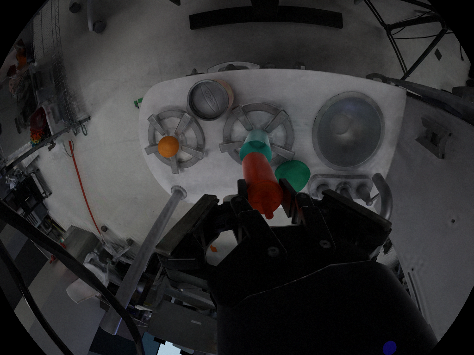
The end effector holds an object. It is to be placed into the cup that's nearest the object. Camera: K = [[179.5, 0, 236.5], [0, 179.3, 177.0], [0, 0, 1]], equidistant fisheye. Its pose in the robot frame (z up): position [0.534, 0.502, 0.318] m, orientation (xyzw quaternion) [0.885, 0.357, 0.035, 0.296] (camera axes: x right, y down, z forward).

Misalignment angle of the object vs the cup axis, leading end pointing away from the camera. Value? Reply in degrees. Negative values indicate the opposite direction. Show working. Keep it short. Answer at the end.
Leading end at (254, 164)
50 mm back along its center line: (259, 180)
If it were straight, that would be at (251, 186)
The difference has a component of 6.2 px towards the camera
At about 0.76 px/mm, that's 6.2 / 0.76 = 8.2 mm
Its back end leans asin(8.2 / 50) = 9° that way, so its leading end points away from the camera
Final answer: 9
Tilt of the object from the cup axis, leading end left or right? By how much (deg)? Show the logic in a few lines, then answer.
Leading end at (254, 164)
50 mm back along its center line: (259, 180)
If it were straight, that would be at (251, 186)
The difference has a component of 6.9 px right
At about 0.93 px/mm, that's 6.9 / 0.93 = 7.4 mm
Its back end leans asin(7.4 / 50) = 9° that way, so its leading end points left
Final answer: left, 9 degrees
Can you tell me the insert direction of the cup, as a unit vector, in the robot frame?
[0.00, 0.00, -1.00]
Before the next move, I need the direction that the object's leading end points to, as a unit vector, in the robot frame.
[-0.02, -0.22, -0.98]
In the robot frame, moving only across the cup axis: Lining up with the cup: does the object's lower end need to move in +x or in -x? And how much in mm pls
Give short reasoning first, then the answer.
Move right ≈ -0.8 mm, along [0.79, 0.61, 0.00]
Move away from the camera ≈ 2.3 mm, along [0.61, -0.79, 0.00]
x: -0.8 × 0.79 + 2.3 × 0.61 = 0.8 mm
Final answer: +x, 0.8 mm
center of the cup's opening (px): (255, 155)
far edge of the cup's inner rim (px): (253, 168)
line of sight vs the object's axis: 22 degrees
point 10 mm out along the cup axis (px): (255, 158)
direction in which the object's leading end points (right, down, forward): [-0.01, -0.42, 0.91]
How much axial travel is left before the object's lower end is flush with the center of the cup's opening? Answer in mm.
Unclear from this far: roughly 23 to 51 mm. A closer look would help.
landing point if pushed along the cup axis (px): (256, 153)
